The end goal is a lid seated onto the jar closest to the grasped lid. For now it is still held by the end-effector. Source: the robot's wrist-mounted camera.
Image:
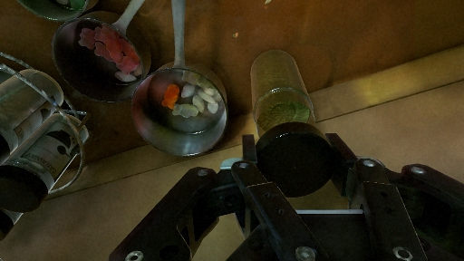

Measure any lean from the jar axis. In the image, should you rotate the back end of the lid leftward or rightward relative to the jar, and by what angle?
Leftward, 3°
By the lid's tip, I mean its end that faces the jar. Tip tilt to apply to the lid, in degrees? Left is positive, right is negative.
-3°
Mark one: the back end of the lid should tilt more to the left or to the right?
left
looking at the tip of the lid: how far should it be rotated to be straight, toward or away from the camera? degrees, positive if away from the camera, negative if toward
-9°
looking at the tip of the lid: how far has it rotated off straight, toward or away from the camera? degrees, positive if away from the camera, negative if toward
+9°
